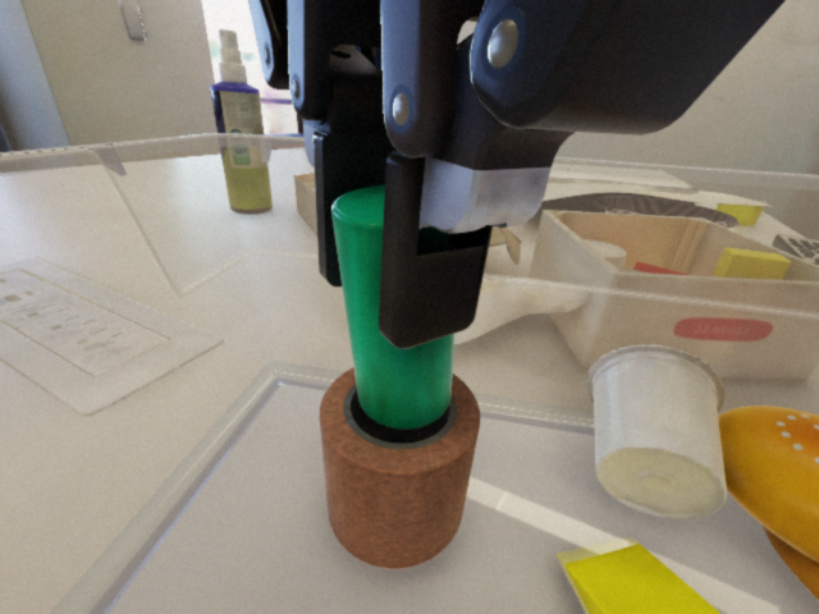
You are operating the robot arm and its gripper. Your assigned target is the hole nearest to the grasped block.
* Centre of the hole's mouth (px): (400,403)
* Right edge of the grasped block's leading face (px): (451,393)
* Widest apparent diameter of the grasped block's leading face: 93 px
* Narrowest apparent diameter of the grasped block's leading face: 69 px
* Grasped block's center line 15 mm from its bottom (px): (403,355)
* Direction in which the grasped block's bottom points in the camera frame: [0.01, 0.84, 0.55]
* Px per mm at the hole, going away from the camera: 2.3
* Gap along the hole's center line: 2.9 mm
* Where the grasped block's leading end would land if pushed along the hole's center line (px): (404,400)
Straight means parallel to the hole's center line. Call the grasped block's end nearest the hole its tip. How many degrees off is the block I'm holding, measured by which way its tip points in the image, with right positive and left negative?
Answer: 3°
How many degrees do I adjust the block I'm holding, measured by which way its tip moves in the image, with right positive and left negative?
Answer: -3°
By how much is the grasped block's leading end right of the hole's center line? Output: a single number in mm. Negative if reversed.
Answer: 1.0
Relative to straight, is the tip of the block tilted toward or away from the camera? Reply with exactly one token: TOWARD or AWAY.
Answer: AWAY
